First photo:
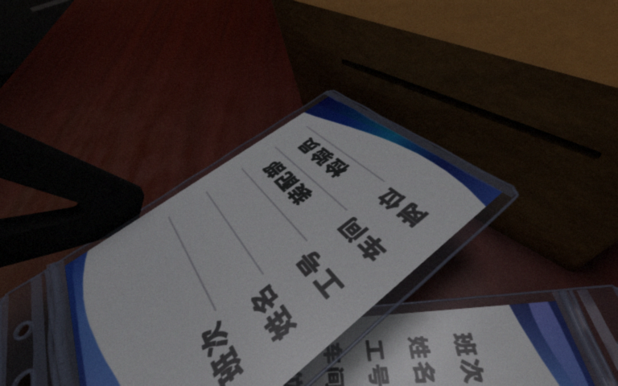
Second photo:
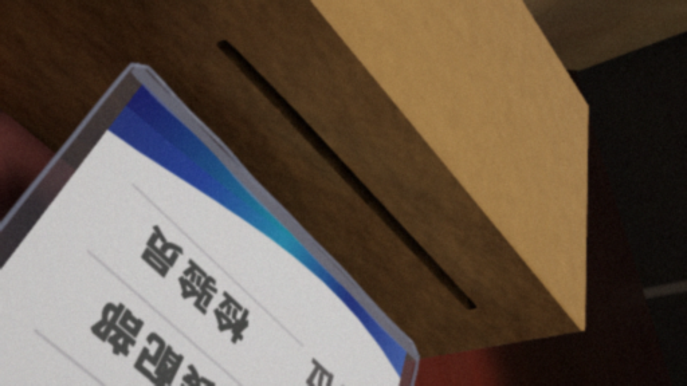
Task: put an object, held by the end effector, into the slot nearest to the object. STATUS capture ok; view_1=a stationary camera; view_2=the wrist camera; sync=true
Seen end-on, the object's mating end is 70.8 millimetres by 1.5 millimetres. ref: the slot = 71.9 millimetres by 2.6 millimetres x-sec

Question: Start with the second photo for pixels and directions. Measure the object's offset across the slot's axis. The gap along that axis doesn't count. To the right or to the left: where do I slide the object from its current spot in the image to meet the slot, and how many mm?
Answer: To the right, 10 mm
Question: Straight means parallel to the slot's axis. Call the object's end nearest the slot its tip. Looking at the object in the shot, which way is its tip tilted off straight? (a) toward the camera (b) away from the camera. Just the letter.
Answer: b
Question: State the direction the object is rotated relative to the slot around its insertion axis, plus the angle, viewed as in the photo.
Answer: counterclockwise, 5.0°
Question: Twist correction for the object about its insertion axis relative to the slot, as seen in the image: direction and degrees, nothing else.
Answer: clockwise 5.0°
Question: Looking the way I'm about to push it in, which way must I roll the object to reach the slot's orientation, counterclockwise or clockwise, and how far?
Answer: Clockwise, 5.0°.
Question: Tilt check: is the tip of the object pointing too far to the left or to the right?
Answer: right
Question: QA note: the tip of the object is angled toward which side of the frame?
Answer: Right
